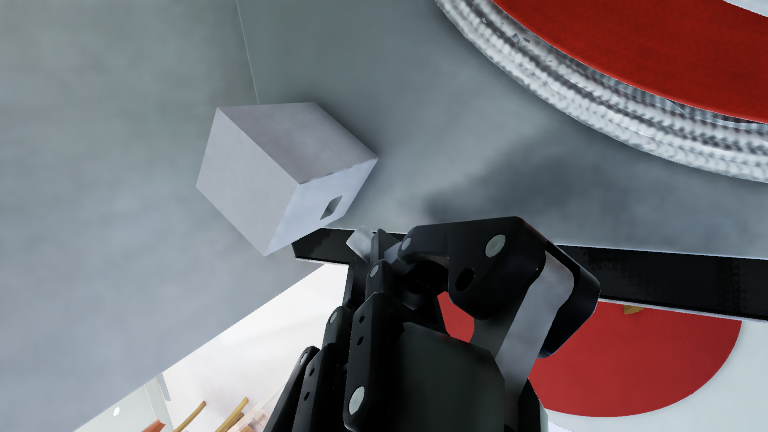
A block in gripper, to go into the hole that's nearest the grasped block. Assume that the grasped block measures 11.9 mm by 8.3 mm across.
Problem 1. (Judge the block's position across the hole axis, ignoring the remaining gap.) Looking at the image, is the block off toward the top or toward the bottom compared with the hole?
It's off toward the bottom of the image.
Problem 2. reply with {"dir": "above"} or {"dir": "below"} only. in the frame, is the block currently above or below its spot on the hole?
{"dir": "below"}
